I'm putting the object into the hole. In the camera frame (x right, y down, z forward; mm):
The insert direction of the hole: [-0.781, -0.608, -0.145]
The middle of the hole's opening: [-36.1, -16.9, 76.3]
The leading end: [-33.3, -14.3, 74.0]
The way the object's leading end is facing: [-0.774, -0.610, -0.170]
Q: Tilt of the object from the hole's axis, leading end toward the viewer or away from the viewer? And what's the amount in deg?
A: 1 deg toward
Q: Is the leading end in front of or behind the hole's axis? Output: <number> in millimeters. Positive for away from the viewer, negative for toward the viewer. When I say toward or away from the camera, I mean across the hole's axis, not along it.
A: -2.8
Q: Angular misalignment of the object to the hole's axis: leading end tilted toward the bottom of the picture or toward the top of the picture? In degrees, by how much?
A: 0 deg
